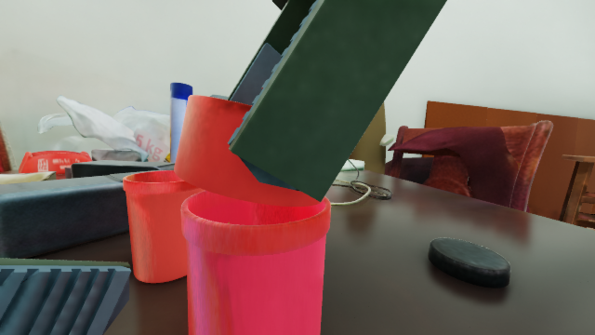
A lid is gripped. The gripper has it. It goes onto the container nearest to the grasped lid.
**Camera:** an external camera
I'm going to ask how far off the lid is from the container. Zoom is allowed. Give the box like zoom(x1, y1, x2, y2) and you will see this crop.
zoom(100, 15, 420, 335)
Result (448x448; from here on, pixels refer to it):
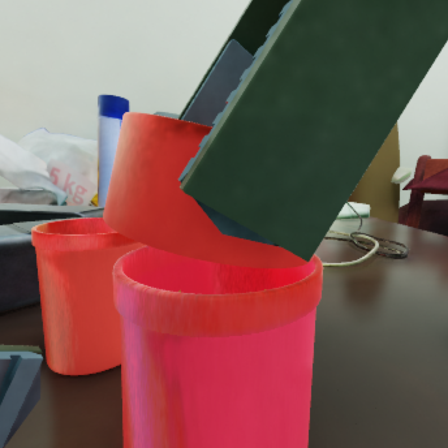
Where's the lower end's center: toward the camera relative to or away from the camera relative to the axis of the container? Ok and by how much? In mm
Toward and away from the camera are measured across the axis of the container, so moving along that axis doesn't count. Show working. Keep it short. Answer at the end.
Lower end at (216,230), container at (224,256)
Gap along the axis ≈ 5.4 mm
Pushed straight on, it lands at (216,250)
Its miss has a component of 5.9 px away from the camera
Scale that way ≈ 1.07 px/mm
Offset = 5.9 / 1.07 = 5.5 mm
Final answer: Away, 5.5 mm
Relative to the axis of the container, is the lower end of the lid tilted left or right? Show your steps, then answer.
Lower end at (216,230)
10 mm back along its center line: (224,193)
If it were straight, that would be at (217,191)
The difference has a component of 7.9 px right
At about 4.0 px/mm, that's 7.9 / 4.0 = 2.0 mm
Its upper end leans asin(2.0 / 10) = 12° that way, so its lower end points left
Final answer: Left
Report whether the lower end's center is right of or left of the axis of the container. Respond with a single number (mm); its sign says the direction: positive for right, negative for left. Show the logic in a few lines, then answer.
Lower end at (216,230), container at (224,256)
Gap along the axis ≈ 5.4 mm
Pushed straight on, it lands at (216,250)
Its miss has a component of 8.5 px left
Scale that way ≈ 4.03 px/mm
Offset = 8.5 / 4.03 = 2.1 mm
Final answer: -2.1
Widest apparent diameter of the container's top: 209 px
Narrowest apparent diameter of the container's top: 61 px
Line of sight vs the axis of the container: 74°
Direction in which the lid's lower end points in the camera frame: [-0.24, 0.96, 0.12]
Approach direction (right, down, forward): [-0.04, 0.99, 0.13]
